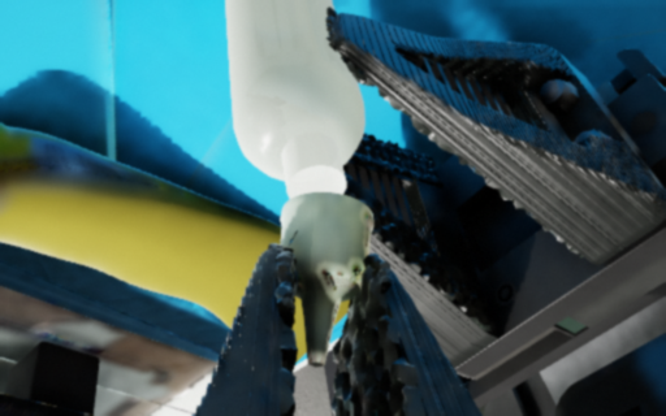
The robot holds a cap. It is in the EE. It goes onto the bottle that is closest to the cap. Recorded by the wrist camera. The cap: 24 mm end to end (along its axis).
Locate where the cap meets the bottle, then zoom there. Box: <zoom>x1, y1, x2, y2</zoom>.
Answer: <zoom>190, 56, 550, 416</zoom>
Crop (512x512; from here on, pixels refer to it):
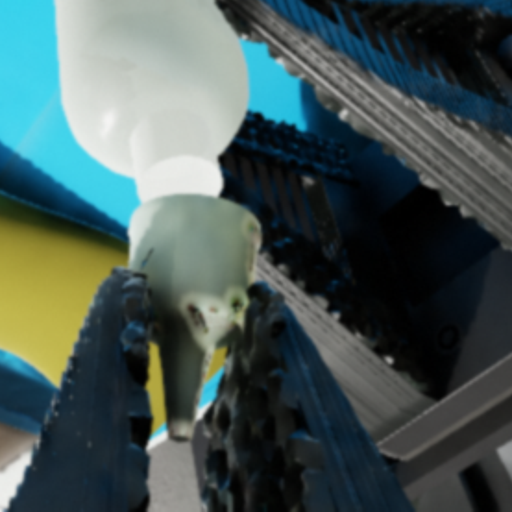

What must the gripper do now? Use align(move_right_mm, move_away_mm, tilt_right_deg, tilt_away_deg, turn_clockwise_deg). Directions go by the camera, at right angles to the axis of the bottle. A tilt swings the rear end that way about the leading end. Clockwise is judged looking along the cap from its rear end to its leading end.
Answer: align(-0.8, 5.3, 14, -13, 0)
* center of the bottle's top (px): (180, 187)
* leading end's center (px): (195, 227)
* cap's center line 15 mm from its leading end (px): (185, 353)
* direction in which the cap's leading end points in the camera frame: [0.07, -0.87, 0.49]
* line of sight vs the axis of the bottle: 44.9 deg
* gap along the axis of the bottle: 12.0 mm
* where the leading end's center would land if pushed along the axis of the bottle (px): (180, 156)
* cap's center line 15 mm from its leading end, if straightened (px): (218, 335)
